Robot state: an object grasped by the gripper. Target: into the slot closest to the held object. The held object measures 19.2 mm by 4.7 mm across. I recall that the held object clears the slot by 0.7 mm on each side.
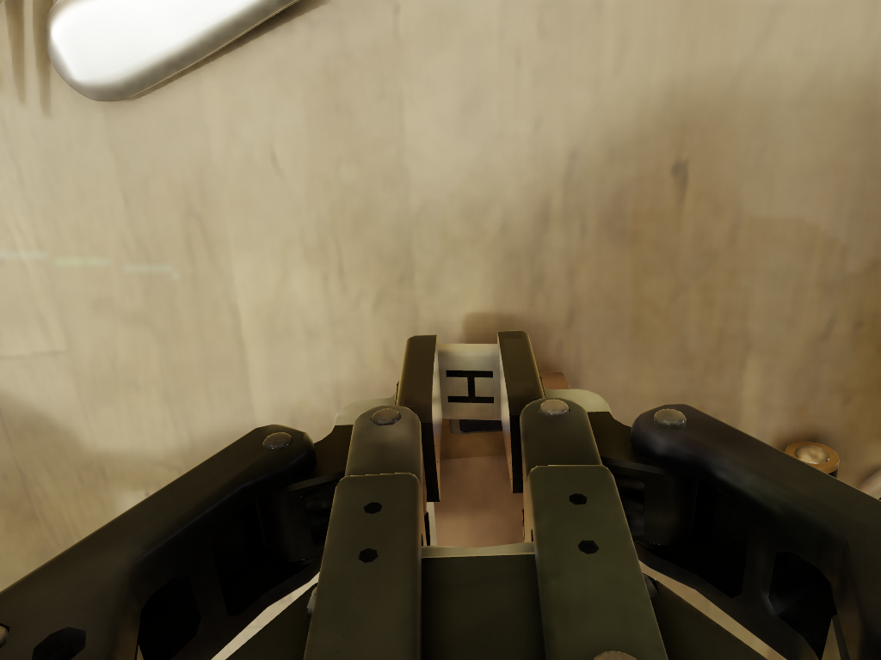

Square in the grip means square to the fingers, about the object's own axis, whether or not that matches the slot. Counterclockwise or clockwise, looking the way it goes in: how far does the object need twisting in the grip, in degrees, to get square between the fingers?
counterclockwise, 8 degrees
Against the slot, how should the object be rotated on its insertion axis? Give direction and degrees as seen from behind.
Anticlockwise 11°
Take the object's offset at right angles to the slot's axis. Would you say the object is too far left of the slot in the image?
Yes
